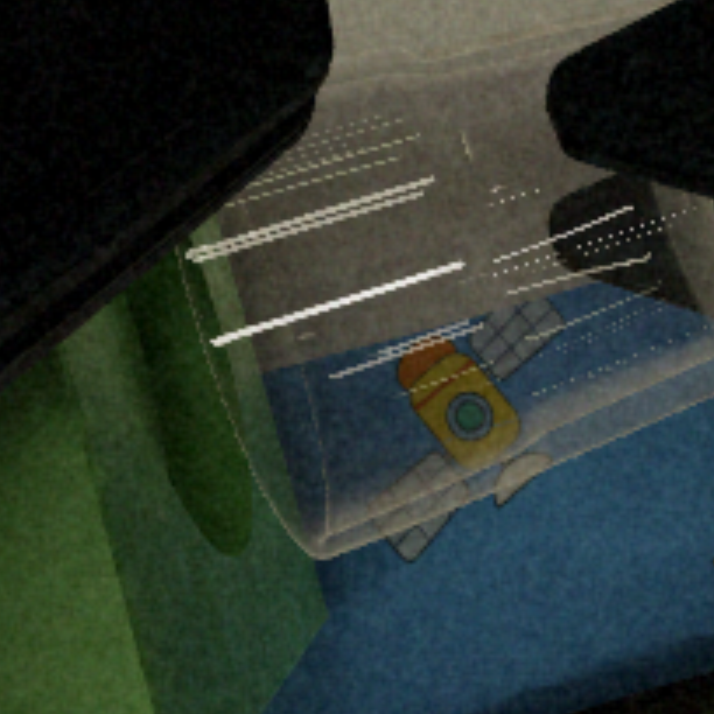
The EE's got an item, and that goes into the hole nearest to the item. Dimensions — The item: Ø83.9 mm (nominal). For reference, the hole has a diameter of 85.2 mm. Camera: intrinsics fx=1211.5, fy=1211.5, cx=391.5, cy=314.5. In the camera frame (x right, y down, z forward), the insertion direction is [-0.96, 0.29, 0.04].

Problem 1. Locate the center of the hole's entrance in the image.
(175, 323)
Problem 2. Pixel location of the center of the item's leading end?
(252, 329)
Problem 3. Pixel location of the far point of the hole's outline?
(216, 313)
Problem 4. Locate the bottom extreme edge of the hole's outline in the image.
(244, 549)
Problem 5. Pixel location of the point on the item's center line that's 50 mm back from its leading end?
(523, 242)
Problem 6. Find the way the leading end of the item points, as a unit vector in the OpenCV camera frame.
[-0.95, 0.30, 0.07]
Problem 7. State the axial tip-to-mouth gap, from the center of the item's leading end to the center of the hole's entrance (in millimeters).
13 mm
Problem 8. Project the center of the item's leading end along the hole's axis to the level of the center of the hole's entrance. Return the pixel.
(180, 351)
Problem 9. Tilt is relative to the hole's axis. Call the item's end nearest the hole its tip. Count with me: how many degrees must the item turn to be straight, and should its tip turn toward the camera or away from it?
2 degrees, toward the camera.
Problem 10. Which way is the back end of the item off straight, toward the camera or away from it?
Toward the camera, by 2°.
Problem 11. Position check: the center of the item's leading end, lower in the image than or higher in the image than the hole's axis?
Lower
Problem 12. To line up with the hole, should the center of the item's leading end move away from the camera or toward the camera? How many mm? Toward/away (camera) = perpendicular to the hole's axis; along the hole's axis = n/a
Can't tell exactly from this view: somewhere between 4 mm toward and 9 mm away. A closer look or another angle would help.
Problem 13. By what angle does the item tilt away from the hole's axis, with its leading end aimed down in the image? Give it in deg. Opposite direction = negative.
1
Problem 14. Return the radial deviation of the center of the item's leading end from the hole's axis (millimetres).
6 mm
